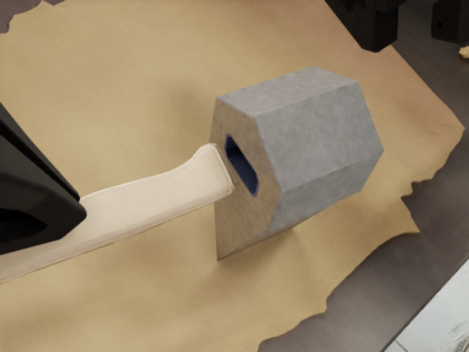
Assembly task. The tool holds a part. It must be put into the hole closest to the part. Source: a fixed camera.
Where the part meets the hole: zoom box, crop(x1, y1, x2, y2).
crop(50, 90, 290, 330)
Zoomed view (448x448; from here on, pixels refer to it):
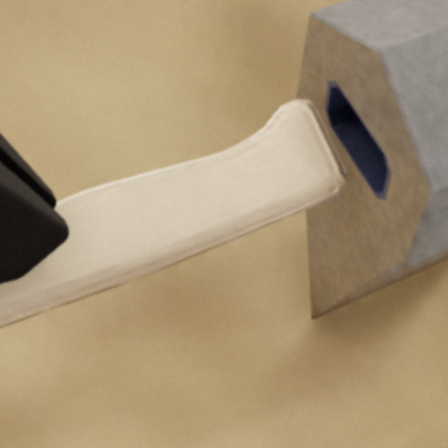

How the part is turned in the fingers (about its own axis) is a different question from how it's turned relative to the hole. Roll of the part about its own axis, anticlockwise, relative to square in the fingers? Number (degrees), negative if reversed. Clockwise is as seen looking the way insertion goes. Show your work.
Across its leading end, its midline runs from [309, 102] to [349, 186]
Square in the fingers, that would run from [308, 108] to [351, 181]
So it's rolled about 15° clockwise
Answer: -15

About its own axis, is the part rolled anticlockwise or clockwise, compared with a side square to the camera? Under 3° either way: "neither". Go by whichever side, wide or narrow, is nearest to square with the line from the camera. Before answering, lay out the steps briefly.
Across its leading end, its midline runs from [309, 102] to [349, 186]
Square to the camera, that would run from [312, 99] to [346, 188]
So it's rolled about 14° anticlockwise
Answer: anticlockwise

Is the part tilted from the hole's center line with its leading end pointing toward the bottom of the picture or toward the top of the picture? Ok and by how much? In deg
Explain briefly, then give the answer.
Leading end at [329, 144]
50 mm back along its center line: [97, 232]
If it were straight, that would be at [99, 231]
The difference has a component of 0.7 px toward the bottom of the picture
At about 5.26 px/mm, that's 0.7 / 5.26 = 0.1 mm
Its back end leans asin(0.1 / 50) = 0° that way
Answer: 0°

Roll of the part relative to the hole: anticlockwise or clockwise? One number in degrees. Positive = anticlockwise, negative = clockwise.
-17

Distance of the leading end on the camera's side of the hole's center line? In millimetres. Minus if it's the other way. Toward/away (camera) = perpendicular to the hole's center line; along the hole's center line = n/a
-1.7

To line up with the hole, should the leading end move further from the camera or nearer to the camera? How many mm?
1.7 mm nearer

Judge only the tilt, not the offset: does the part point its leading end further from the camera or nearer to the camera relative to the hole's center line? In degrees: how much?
4° nearer

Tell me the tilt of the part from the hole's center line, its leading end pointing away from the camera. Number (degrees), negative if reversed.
-4

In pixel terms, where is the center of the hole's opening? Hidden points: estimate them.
[356, 139]

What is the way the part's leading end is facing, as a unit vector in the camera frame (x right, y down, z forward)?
[0.89, -0.34, 0.31]

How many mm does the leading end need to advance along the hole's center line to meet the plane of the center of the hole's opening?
5.4 mm

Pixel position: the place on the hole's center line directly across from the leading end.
[334, 148]

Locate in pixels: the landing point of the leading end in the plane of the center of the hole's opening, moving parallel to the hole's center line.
[351, 135]

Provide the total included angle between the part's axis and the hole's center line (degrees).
4
